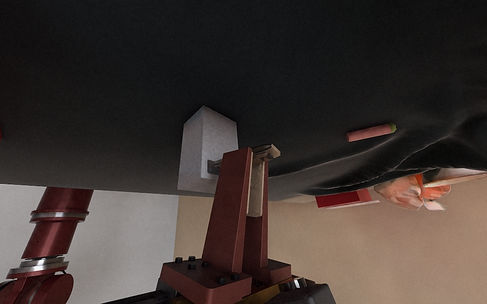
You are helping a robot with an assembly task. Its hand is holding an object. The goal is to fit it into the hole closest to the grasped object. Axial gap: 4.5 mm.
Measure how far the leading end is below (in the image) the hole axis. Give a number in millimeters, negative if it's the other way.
0.2

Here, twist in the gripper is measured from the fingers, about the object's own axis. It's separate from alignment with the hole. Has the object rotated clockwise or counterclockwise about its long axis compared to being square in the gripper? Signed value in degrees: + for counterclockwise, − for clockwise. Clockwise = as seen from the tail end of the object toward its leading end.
-6

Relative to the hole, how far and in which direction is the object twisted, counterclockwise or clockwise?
It's twisted 10° clockwise.

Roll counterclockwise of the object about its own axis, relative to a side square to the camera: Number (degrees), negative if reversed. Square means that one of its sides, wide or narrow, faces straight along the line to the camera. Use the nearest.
-34

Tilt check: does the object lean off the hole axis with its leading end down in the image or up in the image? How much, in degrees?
9° up

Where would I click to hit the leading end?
(218, 166)

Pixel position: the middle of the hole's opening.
(214, 167)

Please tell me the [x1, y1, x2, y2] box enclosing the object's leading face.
[213, 160, 222, 171]

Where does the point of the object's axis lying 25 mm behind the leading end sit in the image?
(241, 160)

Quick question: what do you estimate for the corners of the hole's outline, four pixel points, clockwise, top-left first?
(207, 159), (221, 163), (222, 176), (207, 172)

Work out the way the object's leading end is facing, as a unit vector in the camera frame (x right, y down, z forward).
[-0.77, 0.23, 0.59]

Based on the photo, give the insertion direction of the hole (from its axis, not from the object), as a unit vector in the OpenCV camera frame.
[-0.71, 0.37, 0.60]

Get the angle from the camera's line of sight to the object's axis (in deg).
44

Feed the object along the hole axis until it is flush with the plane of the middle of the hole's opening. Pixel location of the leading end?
(214, 168)

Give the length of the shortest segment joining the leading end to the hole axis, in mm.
0.2
